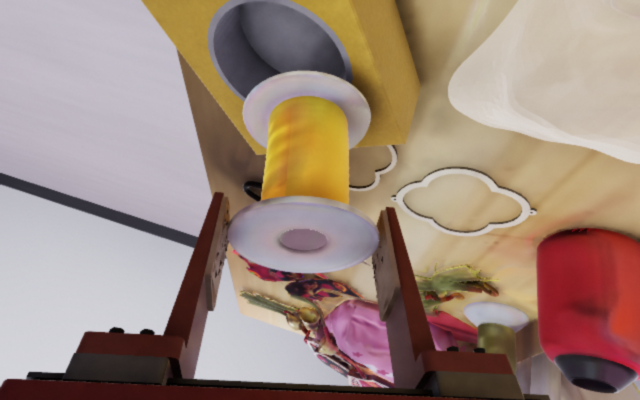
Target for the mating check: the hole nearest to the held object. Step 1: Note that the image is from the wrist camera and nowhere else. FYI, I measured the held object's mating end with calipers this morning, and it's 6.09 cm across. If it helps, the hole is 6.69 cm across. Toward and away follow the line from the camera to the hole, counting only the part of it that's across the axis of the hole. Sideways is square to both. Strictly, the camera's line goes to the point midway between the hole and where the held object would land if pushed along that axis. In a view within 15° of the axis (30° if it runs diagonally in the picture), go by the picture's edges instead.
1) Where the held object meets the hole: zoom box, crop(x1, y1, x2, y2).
crop(160, 0, 520, 360)
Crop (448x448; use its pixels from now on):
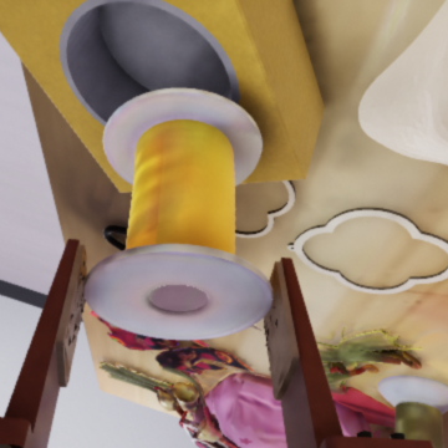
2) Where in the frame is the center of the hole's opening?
[147, 83]
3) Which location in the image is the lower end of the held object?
[182, 147]
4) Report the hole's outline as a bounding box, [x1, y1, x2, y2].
[66, 1, 231, 147]
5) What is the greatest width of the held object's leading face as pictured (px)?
159
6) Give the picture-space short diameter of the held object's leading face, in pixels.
108
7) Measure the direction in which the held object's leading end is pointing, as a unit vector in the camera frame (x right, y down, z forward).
[0.03, -0.85, 0.52]
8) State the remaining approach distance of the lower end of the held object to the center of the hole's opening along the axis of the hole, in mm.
15 mm
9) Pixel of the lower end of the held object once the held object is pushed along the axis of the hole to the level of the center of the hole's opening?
[194, 121]
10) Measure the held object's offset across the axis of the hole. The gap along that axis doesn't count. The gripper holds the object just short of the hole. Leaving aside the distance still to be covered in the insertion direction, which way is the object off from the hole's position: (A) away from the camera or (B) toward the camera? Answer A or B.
A
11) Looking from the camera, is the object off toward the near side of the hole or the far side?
Far side
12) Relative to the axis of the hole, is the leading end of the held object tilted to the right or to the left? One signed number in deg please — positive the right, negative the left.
-15
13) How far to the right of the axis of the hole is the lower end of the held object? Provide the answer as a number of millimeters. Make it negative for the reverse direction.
23
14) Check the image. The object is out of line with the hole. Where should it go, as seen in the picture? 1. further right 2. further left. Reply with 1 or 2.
2
